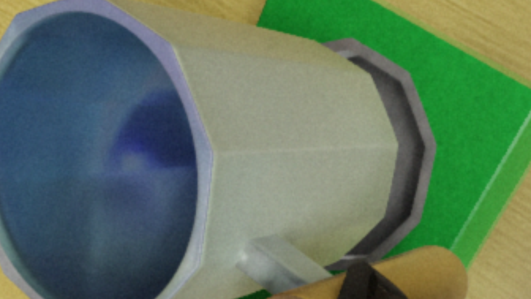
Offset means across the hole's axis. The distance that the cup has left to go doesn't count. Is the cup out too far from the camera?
No
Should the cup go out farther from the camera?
Yes
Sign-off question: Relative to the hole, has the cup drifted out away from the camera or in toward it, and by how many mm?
In toward the camera, 11 mm
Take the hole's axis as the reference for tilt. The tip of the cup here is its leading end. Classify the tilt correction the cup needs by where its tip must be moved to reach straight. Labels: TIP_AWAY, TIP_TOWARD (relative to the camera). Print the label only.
TIP_TOWARD
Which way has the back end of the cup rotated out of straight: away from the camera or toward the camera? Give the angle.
Toward the camera, 3.7°
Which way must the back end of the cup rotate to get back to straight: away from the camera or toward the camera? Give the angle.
Away from the camera, 3.7°
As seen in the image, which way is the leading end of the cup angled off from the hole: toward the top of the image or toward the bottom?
top
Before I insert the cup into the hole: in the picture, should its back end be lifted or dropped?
Lifted
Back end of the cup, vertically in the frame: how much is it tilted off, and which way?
2.0°, down
